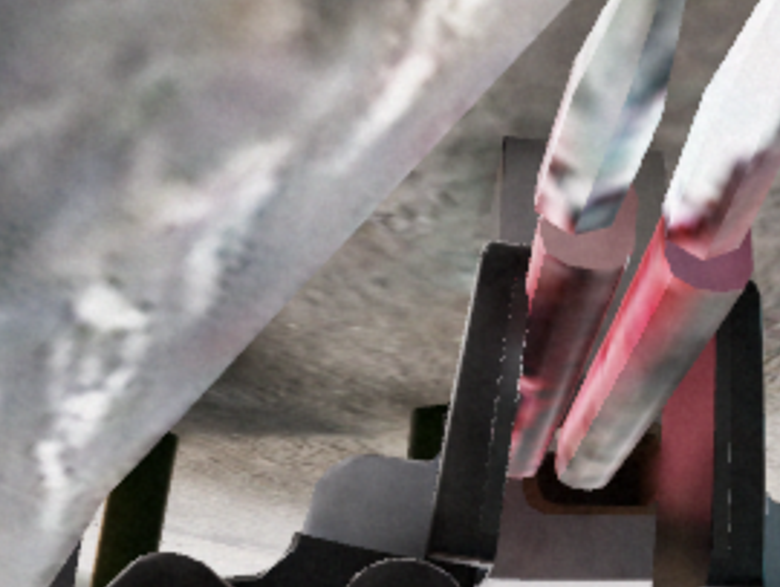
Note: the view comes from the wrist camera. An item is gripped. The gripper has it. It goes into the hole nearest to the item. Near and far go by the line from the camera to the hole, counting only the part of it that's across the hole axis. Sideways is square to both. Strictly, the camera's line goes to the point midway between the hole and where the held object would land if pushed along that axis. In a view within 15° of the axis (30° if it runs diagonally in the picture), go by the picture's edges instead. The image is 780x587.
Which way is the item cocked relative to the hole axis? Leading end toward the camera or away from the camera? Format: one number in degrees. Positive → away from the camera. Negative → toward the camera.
-4
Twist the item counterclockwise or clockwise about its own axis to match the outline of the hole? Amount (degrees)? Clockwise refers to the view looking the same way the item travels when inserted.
counterclockwise, 7°
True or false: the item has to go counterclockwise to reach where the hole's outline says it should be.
True.
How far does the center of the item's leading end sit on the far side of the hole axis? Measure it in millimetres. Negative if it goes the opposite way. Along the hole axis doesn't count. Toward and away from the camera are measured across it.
-6.4
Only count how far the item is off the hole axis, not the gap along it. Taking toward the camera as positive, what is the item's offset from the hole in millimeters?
6.4 mm
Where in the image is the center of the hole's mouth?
(601, 466)
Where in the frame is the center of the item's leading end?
(551, 447)
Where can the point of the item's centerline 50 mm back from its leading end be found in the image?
(621, 293)
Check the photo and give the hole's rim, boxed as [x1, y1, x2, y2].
[537, 427, 663, 505]
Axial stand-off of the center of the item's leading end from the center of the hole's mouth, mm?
12.4 mm
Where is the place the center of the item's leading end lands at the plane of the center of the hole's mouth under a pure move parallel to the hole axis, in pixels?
(540, 465)
